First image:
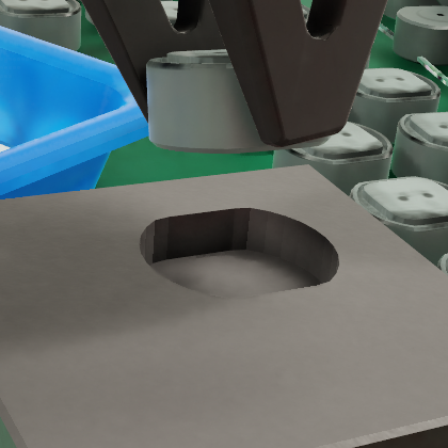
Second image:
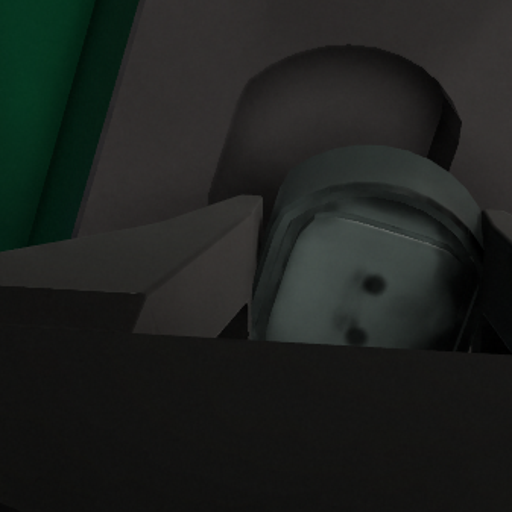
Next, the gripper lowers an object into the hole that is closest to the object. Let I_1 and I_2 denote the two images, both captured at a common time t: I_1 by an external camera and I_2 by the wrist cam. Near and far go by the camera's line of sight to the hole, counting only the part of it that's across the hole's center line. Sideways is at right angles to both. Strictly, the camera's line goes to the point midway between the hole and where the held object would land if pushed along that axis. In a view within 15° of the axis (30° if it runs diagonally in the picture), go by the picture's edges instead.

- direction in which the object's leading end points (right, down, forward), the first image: [0.01, 0.96, 0.29]
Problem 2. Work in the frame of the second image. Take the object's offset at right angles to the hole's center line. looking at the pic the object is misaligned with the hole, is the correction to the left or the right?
to the right
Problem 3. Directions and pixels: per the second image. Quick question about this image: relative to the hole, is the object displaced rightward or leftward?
It's displaced leftward.
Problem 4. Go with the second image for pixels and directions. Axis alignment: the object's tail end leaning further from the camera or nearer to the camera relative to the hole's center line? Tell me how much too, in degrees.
nearer, 11.2°
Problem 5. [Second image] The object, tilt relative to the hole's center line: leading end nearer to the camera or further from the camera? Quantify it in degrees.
further, 11.2°
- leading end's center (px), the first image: x=240, y=144
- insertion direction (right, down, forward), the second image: [-0.25, -0.35, 0.90]
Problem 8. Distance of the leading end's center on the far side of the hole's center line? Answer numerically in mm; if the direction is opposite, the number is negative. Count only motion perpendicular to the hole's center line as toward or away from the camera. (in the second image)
1.8
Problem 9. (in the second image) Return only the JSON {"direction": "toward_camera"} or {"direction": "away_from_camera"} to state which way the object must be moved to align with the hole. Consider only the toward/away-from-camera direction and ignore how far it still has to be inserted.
{"direction": "toward_camera"}
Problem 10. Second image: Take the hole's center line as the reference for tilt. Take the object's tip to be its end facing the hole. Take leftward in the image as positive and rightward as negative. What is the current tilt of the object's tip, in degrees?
-11.5°
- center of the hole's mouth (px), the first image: x=239, y=249
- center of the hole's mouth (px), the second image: x=335, y=167
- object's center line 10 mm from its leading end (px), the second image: x=366, y=295
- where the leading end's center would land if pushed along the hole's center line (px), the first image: x=230, y=252
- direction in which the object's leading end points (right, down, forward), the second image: [0.01, -0.26, 0.97]
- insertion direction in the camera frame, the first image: [-0.10, 0.85, 0.52]
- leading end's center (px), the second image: x=369, y=257
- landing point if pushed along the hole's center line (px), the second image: x=333, y=182
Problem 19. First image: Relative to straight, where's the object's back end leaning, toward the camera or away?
It's leaning away from the camera.
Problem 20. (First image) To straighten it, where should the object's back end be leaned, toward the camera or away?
It should be leaned toward the camera.
